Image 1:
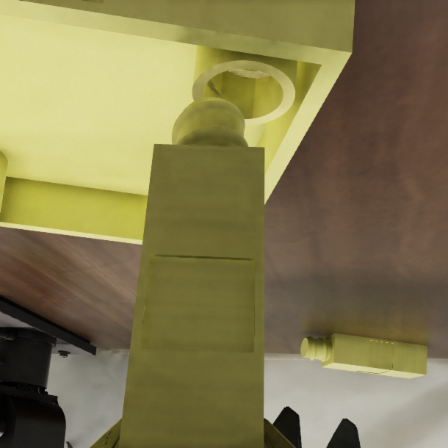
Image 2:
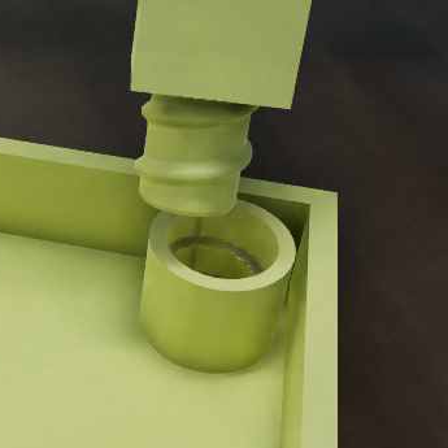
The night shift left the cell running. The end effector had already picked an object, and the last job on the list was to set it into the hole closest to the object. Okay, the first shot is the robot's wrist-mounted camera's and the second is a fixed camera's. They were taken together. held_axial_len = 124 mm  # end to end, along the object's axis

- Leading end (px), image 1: (211, 123)
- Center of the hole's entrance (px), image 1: (243, 95)
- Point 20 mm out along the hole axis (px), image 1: (237, 155)
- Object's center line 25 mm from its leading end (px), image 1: (208, 184)
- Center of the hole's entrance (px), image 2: (222, 240)
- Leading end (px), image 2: (187, 199)
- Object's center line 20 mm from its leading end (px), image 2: (201, 107)
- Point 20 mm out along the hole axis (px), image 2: (236, 165)
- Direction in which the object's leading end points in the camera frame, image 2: [-0.11, 0.92, 0.39]
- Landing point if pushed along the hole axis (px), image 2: (181, 236)
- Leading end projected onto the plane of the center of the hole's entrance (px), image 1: (214, 93)

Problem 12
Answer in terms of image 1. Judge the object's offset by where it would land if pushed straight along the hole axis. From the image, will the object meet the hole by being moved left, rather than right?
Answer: No

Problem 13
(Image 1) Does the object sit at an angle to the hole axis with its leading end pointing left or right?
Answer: Left

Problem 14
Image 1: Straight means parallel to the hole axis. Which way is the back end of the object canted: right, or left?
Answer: It's canted right.

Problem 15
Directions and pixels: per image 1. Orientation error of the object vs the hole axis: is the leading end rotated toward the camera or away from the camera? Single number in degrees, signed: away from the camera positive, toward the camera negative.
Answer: 17

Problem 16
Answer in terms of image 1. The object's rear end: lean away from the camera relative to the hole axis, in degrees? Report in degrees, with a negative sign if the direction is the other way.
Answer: -17
